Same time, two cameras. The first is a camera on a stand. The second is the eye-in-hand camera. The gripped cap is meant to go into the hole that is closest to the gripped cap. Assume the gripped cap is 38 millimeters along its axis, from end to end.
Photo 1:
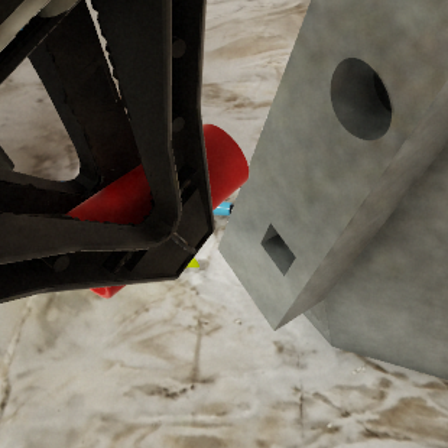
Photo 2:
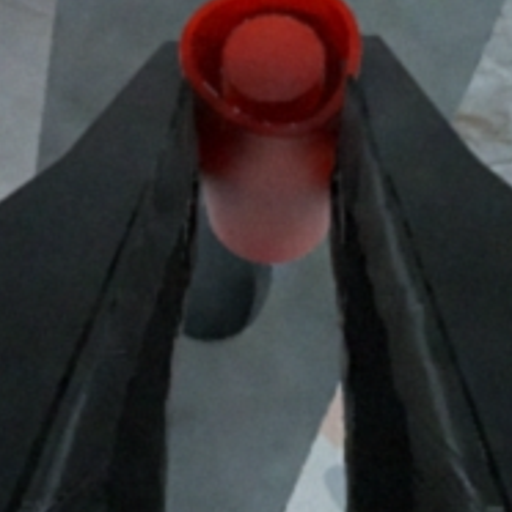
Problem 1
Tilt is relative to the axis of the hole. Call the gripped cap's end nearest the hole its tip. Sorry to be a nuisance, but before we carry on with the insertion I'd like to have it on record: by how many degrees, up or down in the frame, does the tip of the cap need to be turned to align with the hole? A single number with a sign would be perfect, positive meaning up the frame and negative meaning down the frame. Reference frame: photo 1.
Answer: -13°
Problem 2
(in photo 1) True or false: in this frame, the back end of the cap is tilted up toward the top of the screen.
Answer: False
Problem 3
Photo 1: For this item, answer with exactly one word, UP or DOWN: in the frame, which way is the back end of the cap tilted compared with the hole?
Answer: DOWN
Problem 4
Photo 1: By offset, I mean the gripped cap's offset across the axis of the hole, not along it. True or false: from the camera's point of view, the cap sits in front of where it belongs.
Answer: False
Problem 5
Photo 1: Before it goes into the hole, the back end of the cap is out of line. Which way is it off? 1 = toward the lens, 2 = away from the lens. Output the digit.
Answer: 1
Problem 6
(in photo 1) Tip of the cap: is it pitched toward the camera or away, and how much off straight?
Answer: Away, 3°
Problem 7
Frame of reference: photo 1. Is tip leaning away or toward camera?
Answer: away
